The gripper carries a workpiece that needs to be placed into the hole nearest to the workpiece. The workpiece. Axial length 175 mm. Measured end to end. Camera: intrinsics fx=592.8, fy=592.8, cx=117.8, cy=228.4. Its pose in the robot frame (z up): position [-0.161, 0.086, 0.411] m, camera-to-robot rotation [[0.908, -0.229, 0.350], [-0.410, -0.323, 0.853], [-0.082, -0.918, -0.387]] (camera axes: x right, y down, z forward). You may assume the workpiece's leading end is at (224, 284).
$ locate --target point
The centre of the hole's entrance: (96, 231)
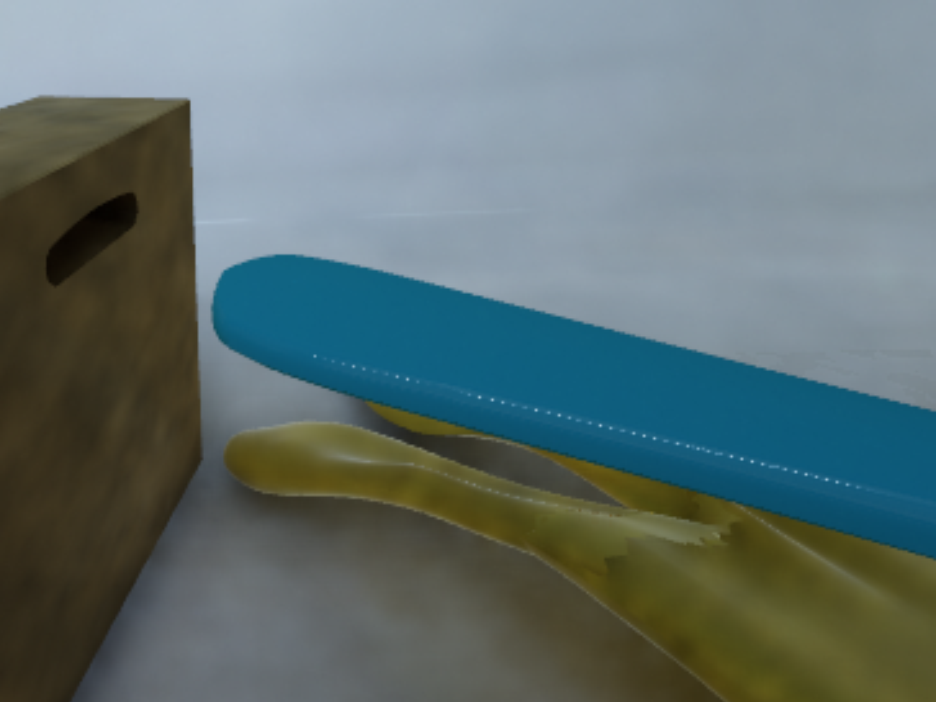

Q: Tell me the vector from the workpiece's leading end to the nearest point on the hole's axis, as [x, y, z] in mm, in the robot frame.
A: [-2.7, -2.0, 6.9]
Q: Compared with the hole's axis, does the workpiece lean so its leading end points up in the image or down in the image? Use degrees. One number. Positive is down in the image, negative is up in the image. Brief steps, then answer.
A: Leading end at (224, 284)
50 mm back along its center line: (751, 419)
If it were straight, that would be at (731, 373)
The difference has a component of 38.6 px down in the image
At about 11.19 px/mm, that's 38.6 / 11.19 = 3.4 mm
Its back end leans asin(3.4 / 50) = 4° that way, so its leading end points up in the image
Final answer: -4
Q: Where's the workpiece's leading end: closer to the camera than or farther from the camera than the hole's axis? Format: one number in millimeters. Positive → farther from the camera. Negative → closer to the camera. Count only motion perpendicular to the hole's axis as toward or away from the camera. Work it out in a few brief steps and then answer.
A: Leading end at (224, 284), hole at (96, 231)
Gap along the axis ≈ 17.1 mm
Pushed straight in, it lands at (113, 265)
Its miss has a component of 21.5 px farther from the camera
Scale that way ≈ 3.41 px/mm
Offset = 21.5 / 3.41 = 6.3 mm
Final answer: 6.3
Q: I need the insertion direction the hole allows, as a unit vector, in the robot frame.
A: [-0.60, 0.80, 0.00]
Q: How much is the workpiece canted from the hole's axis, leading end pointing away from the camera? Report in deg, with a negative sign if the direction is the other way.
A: 7
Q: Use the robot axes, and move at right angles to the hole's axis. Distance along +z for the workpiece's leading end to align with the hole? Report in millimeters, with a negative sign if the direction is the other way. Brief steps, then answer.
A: Move down in the image ≈ -4.5 mm, along [-0.38, -0.29, -0.88]
Move farther from the camera ≈ -6.3 mm, along [0.70, 0.53, -0.48]
z: -4.5 × -0.88 + -6.3 × -0.48 = 7.0 mm
Final answer: 7.0
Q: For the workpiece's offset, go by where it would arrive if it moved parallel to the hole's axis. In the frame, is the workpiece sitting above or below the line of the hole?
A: Below
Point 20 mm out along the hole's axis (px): (236, 251)
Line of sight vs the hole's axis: 60 degrees
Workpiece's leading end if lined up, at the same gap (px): (214, 248)
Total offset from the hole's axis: 7.7 mm
